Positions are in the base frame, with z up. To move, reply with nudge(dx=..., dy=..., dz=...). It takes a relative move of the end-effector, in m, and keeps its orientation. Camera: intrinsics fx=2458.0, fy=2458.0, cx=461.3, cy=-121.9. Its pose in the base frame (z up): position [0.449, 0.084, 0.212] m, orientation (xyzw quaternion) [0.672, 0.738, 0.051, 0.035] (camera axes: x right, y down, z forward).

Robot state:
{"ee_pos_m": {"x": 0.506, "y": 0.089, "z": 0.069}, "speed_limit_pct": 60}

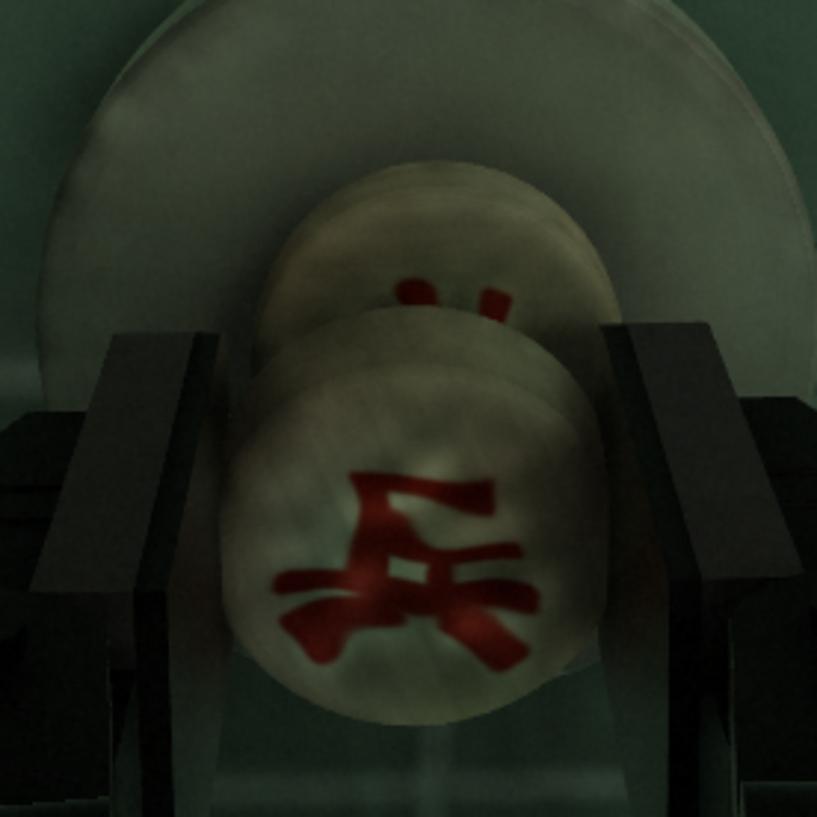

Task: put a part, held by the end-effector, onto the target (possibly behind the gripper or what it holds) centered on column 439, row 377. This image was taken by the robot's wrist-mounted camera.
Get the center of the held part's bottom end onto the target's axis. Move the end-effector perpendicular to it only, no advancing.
nudge(dx=-0.005, dy=0.001, dz=0.000)
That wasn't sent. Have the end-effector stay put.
nudge(dx=0.000, dy=0.000, dz=0.000)
